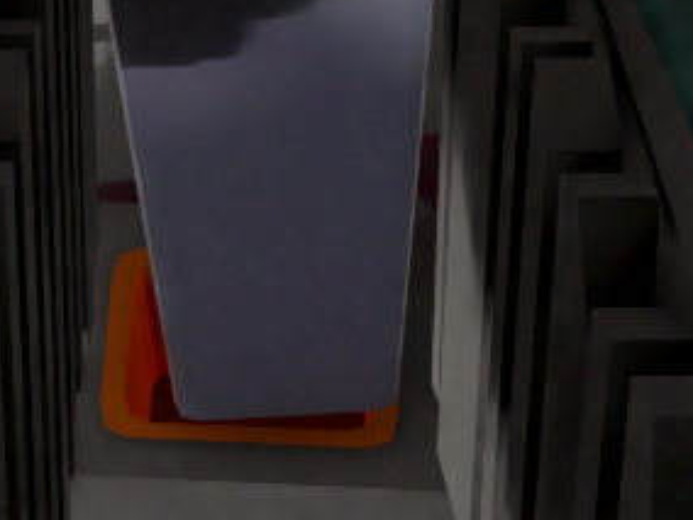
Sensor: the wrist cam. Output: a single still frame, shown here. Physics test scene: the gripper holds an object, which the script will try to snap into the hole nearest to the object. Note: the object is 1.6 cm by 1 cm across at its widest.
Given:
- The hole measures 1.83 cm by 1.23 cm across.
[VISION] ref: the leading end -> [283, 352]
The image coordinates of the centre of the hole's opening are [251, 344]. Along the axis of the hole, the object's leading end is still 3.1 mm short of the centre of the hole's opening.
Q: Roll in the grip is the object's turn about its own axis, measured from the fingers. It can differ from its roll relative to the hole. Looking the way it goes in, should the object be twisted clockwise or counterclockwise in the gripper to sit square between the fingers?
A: It should be twisted clockwise in the gripper.

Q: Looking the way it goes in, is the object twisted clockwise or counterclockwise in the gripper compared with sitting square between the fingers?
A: It's twisted counterclockwise in the gripper.

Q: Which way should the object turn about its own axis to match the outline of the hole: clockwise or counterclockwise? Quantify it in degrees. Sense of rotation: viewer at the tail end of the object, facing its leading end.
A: clockwise, 5°

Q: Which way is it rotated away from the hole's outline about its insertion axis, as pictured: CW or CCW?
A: CCW

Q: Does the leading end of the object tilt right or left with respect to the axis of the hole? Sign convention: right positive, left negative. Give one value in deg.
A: 1

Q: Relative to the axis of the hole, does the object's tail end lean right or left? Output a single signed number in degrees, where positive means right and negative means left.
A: -1

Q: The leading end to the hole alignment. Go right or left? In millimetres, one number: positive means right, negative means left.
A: -2.3

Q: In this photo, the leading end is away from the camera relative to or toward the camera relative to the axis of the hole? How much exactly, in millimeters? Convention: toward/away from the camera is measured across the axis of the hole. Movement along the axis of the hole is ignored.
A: toward, 1.9 mm

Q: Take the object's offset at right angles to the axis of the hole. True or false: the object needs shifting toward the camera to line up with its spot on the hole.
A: False

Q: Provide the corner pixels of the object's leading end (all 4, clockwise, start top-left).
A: [171, 293], [386, 281], [400, 414], [175, 427]

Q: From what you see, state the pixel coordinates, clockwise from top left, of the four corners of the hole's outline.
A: [135, 261], [375, 271], [374, 432], [122, 420]

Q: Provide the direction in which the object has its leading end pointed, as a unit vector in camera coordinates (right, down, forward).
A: [0.05, 0.60, 0.80]

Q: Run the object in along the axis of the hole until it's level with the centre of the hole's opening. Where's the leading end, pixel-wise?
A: [283, 368]

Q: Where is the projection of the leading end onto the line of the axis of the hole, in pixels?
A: [250, 328]
